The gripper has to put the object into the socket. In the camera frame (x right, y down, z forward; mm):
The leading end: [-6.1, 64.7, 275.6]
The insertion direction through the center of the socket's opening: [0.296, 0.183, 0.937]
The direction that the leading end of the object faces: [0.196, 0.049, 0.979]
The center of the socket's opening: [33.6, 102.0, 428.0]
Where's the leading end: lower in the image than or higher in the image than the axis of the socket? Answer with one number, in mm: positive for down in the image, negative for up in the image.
-7
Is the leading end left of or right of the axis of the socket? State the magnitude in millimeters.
Right, 9 mm
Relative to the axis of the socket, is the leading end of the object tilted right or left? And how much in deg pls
Left, 6°
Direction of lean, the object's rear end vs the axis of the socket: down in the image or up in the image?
Down
